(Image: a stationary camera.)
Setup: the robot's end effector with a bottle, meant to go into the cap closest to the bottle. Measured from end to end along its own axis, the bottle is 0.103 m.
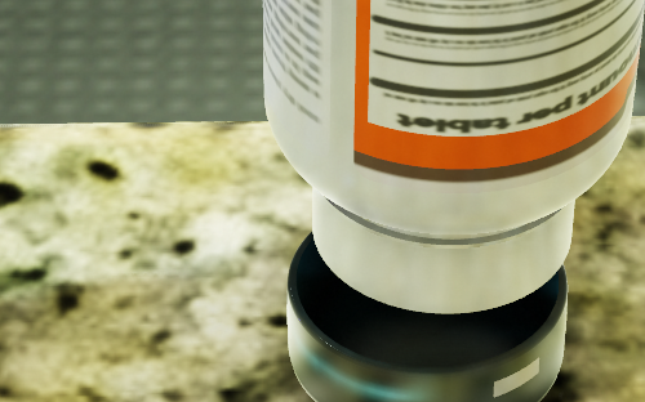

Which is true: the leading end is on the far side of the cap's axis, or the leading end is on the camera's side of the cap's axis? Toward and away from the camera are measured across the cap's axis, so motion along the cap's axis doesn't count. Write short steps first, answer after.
Leading end at (442, 225), cap at (427, 278)
Gap along the axis ≈ 5.3 mm
Pushed straight in, it lands at (441, 254)
Its miss has a component of 24.9 px away from the camera
Scale that way ≈ 4.58 px/mm
Offset = 24.9 / 4.58 = 5.4 mm
Answer: Far side
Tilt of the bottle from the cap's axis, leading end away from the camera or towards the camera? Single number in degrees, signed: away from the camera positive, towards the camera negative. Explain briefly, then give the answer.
Leading end at (442, 225)
30 mm back along its center line: (450, 57)
If it were straight, that would be at (446, 55)
The difference has a component of 2.1 px towards the camera
At about 4.43 px/mm, that's 2.1 / 4.43 = 0.5 mm
Its upper end leans asin(0.5 / 30) = 1° that way, so its leading end points away from the camera
Answer: 1
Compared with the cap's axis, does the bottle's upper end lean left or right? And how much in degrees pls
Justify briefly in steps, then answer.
Leading end at (442, 225)
30 mm back along its center line: (450, 57)
If it were straight, that would be at (446, 55)
The difference has a component of 3.5 px right
At about 7.43 px/mm, that's 3.5 / 7.43 = 0.5 mm
Its upper end leans asin(0.5 / 30) = 1° that way, so its leading end points left
Answer: 1 deg right
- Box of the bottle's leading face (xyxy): [312, 144, 571, 313]
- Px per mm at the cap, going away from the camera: 4.6
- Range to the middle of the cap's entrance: 39.9 cm
